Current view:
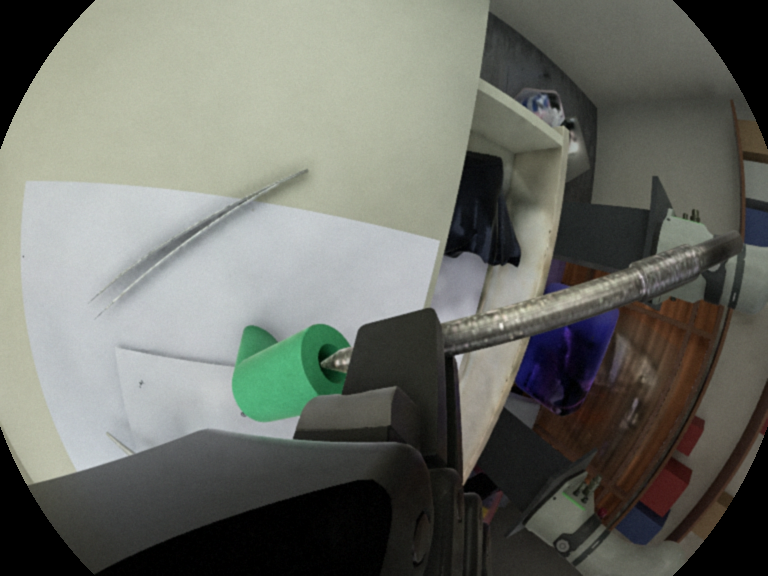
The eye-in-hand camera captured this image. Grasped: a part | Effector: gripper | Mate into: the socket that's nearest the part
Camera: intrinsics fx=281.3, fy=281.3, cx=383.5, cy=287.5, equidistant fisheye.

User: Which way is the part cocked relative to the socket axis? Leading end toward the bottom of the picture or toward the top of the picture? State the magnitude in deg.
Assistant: 9.5° up

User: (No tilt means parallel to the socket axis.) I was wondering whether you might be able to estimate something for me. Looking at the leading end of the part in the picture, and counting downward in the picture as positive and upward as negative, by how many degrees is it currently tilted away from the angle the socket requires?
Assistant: -9.5°

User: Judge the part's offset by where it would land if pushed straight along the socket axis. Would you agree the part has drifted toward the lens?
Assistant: Yes

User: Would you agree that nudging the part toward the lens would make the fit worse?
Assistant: Yes

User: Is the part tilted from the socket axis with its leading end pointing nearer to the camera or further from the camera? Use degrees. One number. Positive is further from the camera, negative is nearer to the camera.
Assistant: -6.7
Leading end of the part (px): [321, 364]
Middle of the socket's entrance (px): [333, 363]
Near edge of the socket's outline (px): [320, 368]
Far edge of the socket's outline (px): [344, 358]
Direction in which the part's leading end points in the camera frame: [-0.92, 0.26, 0.31]
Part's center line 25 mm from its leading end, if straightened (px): [387, 338]
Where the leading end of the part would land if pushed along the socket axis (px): [315, 366]
